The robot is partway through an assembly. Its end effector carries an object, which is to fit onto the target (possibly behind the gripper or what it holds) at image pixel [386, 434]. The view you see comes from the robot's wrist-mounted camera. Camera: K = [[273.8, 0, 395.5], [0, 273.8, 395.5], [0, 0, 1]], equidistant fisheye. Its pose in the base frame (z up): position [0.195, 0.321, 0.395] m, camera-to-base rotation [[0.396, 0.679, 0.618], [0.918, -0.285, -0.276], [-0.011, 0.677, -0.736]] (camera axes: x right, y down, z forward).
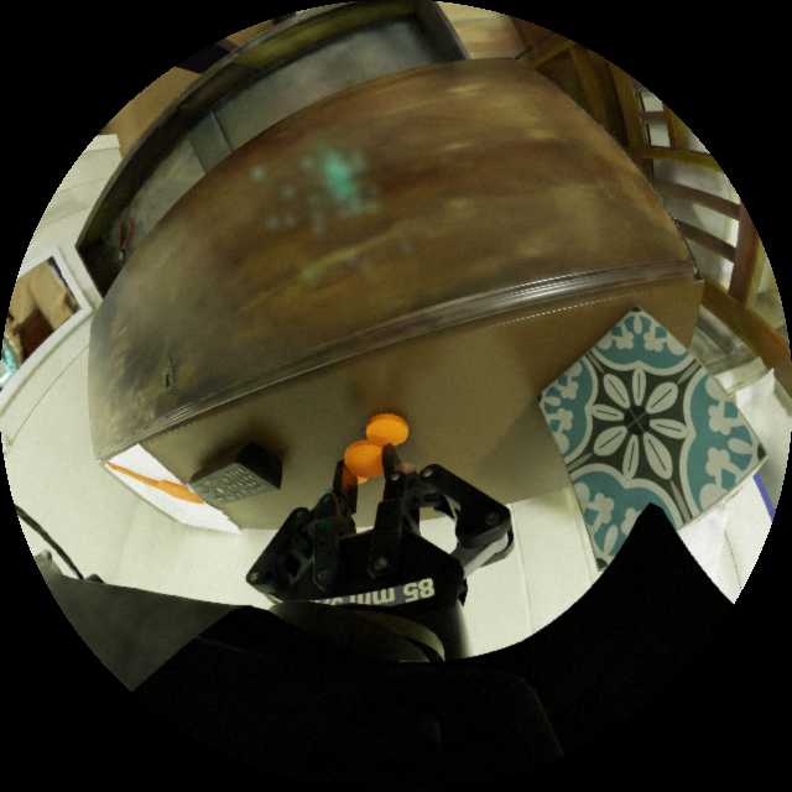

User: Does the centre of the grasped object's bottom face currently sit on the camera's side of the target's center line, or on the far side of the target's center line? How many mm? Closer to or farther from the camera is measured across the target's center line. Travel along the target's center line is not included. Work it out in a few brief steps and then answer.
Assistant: Leading end at (366, 456), target at (386, 434)
Gap along the axis ≈ 21.0 mm
Pushed straight on, it lands at (368, 434)
Its miss has a component of 1.4 px away from the camera
Scale that way ≈ 0.83 px/mm
Offset = 1.4 / 0.83 = 1.7 mm
Answer: 1.7 mm to the far side
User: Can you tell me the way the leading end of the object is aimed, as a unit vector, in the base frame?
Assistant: [0.15, -0.21, -0.97]
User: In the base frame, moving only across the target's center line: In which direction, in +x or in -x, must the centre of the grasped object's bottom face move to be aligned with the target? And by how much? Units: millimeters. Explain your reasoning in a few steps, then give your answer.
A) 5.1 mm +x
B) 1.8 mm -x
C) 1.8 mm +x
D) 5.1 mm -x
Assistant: Move right ≈ 13.8 mm, along [0.48, 0.88, 0.00]
Move away from the camera ≈ -1.7 mm, along [0.88, -0.48, 0.00]
x: 13.8 × 0.48 + -1.7 × 0.88 = 5.1 mm
Answer: A
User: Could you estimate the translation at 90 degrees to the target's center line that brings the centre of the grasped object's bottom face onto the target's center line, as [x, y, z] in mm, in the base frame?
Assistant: [5.1, 12.9, 0.0]
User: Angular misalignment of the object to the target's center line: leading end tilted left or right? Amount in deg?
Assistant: 6° left
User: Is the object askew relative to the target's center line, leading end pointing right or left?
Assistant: Left
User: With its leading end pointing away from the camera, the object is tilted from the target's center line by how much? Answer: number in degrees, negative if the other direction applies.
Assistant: 14
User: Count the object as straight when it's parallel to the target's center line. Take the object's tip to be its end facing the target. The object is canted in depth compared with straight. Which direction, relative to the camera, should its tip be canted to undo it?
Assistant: Toward the camera
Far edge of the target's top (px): (385, 446)
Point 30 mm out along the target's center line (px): (385, 467)
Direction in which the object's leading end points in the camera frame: [-0.12, -0.49, 0.86]
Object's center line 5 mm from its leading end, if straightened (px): (366, 462)
